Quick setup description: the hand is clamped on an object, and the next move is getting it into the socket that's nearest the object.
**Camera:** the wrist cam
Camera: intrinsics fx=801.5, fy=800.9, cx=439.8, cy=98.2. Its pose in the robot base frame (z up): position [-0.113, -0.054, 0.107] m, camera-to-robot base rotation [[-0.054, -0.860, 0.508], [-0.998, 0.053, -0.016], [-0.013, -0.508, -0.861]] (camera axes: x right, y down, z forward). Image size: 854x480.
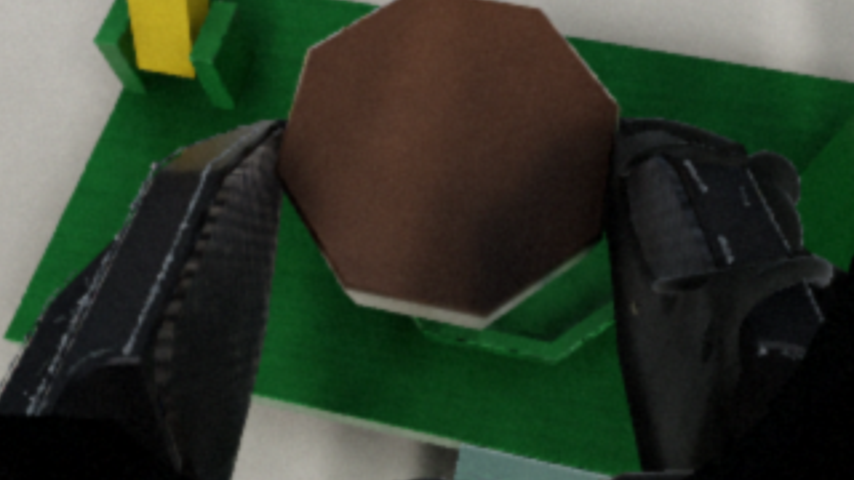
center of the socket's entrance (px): [515, 201]
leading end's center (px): [448, 173]
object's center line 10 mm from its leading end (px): [448, 154]
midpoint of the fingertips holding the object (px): [448, 132]
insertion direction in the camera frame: [0.01, 0.51, 0.86]
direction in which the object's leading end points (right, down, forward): [0.01, 0.35, 0.94]
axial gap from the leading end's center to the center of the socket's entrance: 0.025 m
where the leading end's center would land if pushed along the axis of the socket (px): [449, 232]

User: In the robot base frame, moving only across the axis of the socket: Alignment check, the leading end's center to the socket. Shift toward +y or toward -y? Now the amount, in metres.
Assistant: 0.013 m -y

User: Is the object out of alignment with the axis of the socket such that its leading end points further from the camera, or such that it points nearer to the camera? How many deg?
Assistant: 10° further

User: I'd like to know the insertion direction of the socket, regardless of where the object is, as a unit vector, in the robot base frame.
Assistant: [0.00, 0.00, -1.00]

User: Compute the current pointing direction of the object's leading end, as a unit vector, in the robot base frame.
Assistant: [0.17, 0.00, -0.98]

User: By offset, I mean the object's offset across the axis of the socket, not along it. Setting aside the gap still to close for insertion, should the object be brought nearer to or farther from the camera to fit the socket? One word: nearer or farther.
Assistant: farther

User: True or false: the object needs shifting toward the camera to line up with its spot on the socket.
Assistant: False

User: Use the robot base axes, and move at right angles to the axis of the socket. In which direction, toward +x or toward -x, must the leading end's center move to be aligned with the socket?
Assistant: +x
